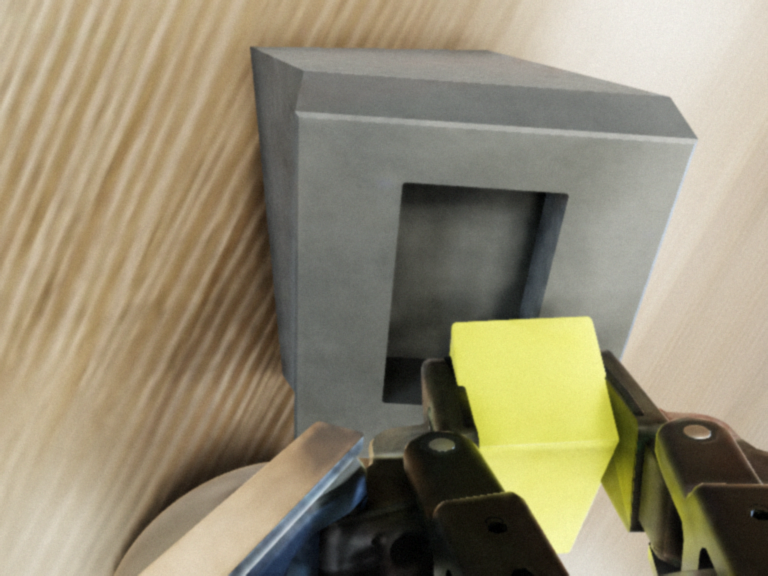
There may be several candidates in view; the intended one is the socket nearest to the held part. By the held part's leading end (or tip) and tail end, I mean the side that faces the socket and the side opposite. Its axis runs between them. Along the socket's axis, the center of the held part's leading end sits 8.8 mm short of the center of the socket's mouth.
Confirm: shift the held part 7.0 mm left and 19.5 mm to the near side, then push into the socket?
No. Tilt the held part's tail end 14° to the near side, pivoting on its leading end. Twist it 6° clockwise, as seen from its tail end. Then make that move, and slide it straight in.

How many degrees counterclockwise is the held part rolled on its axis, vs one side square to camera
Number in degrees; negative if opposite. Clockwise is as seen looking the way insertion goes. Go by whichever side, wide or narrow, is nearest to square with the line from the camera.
-10

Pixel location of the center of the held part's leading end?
(507, 391)

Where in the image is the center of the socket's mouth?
(465, 309)

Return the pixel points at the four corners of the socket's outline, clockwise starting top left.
(402, 182), (569, 193), (515, 410), (380, 402)

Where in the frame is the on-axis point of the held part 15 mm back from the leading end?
(516, 449)

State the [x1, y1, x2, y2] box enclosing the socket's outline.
[380, 182, 569, 410]

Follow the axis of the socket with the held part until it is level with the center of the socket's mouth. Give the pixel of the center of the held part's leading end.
(503, 365)

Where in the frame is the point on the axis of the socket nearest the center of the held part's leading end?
(468, 334)
